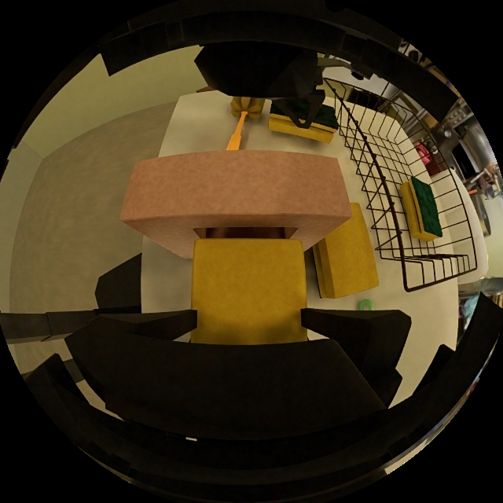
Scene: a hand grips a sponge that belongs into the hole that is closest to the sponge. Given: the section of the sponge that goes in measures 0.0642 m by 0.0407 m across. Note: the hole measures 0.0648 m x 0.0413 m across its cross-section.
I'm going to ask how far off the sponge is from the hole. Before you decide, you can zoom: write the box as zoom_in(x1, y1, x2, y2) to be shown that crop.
zoom_in(130, 200, 340, 410)
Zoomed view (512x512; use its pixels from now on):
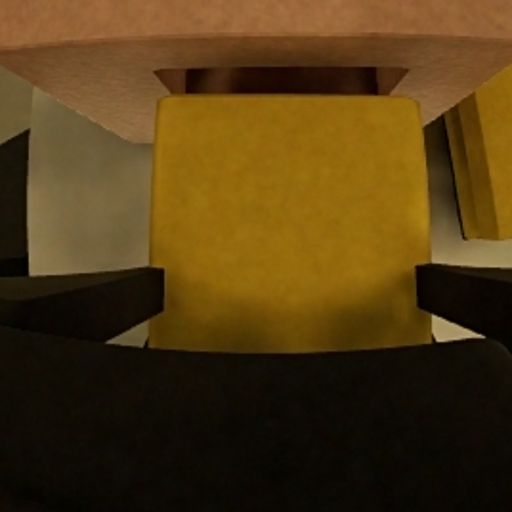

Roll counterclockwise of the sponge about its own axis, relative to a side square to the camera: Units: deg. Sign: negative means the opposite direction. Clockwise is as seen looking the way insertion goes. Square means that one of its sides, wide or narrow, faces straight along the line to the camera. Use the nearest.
-1

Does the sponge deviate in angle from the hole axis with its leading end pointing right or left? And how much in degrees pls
Right, 1°

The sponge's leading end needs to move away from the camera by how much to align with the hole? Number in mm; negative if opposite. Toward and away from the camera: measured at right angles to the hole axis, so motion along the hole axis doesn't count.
2

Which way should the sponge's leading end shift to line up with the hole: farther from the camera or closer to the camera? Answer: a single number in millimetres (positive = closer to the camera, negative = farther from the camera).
-2

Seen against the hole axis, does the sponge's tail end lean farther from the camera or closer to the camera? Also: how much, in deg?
Closer, 4°
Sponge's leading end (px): [287, 116]
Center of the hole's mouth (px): [281, 91]
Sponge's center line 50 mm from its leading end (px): [289, 300]
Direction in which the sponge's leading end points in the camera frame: [-0.01, -0.96, 0.29]
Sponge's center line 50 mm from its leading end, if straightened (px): [290, 298]
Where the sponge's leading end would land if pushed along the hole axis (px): [287, 89]
